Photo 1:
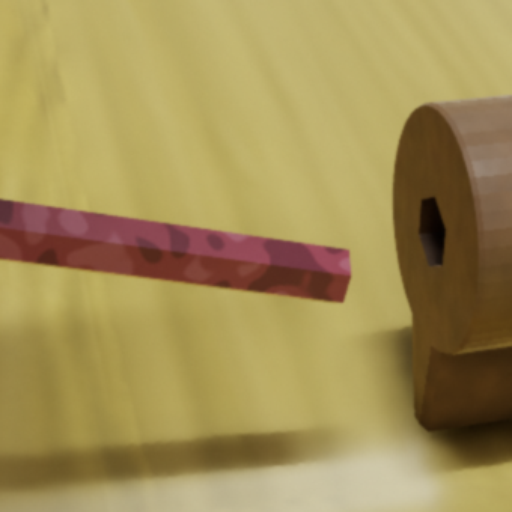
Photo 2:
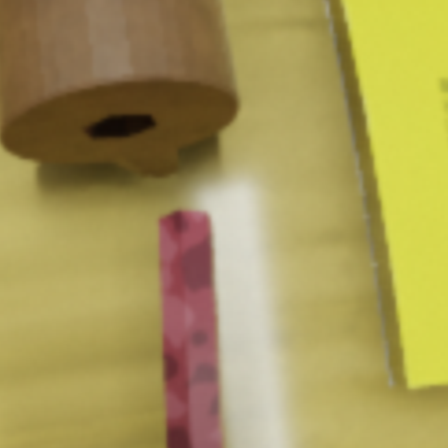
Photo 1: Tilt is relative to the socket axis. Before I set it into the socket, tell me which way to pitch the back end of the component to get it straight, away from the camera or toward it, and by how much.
Away from the camera by 4°
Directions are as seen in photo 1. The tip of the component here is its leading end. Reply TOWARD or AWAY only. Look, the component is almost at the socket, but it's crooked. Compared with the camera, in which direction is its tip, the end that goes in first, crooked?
AWAY
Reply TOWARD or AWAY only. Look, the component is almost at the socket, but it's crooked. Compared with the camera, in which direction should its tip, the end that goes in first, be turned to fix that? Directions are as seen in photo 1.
TOWARD
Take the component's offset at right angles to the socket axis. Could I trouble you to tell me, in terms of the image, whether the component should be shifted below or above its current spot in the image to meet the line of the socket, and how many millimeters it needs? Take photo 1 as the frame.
Above, 4.0 mm
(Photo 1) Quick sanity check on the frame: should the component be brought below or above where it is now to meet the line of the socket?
Above
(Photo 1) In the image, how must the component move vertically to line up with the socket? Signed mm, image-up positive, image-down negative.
+4.0 mm
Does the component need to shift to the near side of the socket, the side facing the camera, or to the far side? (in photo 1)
far
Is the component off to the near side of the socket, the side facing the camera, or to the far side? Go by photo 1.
near
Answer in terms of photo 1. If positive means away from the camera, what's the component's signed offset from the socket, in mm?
-5.1 mm
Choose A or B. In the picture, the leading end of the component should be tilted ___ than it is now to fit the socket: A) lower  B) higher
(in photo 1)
B
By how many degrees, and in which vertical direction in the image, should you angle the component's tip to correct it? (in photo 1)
14° up
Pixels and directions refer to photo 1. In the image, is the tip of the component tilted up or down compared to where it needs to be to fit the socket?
down
